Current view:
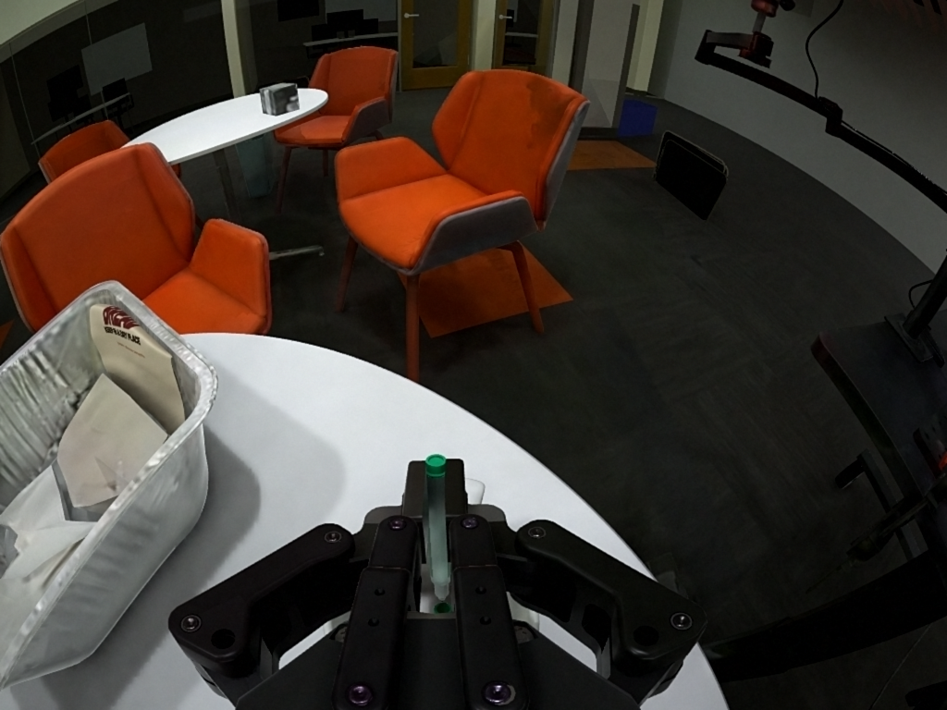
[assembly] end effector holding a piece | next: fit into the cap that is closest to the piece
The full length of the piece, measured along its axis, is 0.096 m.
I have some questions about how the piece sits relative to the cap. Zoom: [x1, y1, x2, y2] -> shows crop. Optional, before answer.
[390, 550, 490, 650]
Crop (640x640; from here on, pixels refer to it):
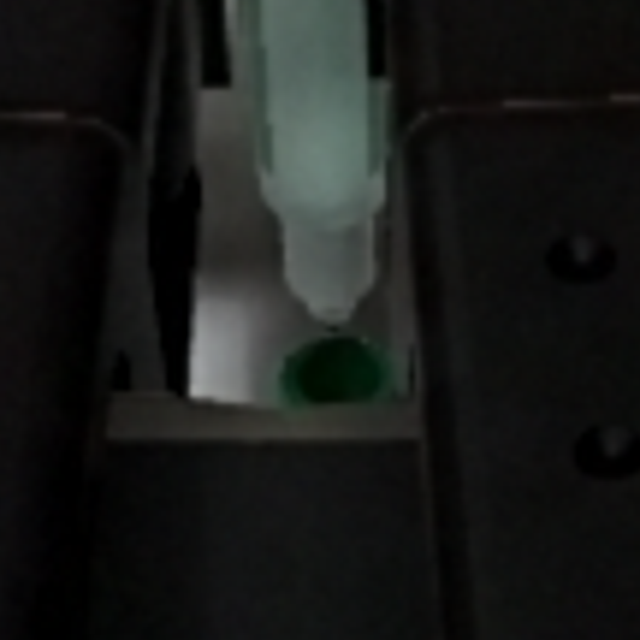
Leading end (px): [333, 328]
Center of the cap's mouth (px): [338, 377]
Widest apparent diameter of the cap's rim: 87 px
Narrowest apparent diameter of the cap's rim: 62 px
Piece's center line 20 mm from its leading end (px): [325, 191]
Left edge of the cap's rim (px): [294, 378]
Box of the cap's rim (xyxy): [294, 346, 382, 408]
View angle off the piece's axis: 33°
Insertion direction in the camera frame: [-0.01, 0.97, 0.25]
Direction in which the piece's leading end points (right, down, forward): [-0.02, 0.92, 0.39]
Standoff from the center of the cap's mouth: 4 mm
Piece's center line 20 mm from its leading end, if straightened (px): [325, 164]
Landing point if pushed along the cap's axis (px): [335, 358]
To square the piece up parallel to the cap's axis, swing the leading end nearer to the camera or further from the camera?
Nearer
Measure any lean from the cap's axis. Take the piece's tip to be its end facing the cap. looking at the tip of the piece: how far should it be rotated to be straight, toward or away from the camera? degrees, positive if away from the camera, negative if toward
-8°
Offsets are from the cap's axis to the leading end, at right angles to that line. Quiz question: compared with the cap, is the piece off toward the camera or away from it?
Away from it
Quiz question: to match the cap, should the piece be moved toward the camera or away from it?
Toward it
